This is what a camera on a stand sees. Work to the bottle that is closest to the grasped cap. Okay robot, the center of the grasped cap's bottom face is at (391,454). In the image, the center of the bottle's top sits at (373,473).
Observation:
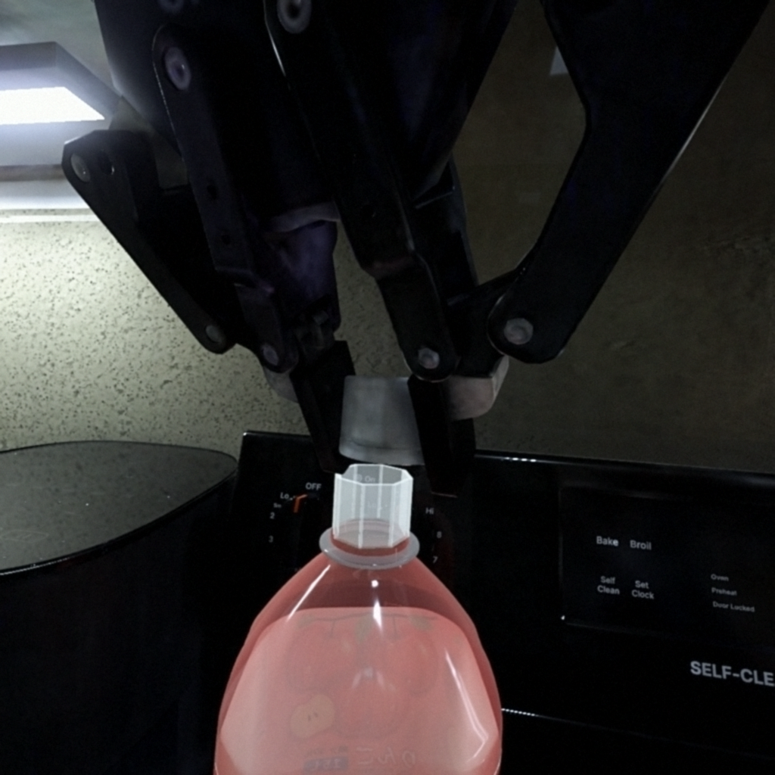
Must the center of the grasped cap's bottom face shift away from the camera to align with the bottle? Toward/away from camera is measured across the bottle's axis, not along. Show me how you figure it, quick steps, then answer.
Lower end at (391,454), bottle at (373,473)
Gap along the axis ≈ 9.1 mm
Pushed straight on, it lands at (389,484)
Its miss has a component of 9.7 px toward the camera
Scale that way ≈ 0.87 px/mm
Offset = 9.7 / 0.87 = 11.1 mm
Answer: Yes
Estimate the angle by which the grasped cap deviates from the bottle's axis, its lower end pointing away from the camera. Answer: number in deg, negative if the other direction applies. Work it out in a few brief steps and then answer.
If it were straight, the grasped cap would be seen about 78° from end-on
It's seen about 79° from end-on
Its top leans 79 - 78 = 1° away from the camera, so its lower end points toward the camera
Answer: -1
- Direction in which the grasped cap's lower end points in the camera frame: [-0.05, 1.00, 0.02]
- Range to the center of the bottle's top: 13.1 cm
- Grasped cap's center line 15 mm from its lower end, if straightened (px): (394,404)
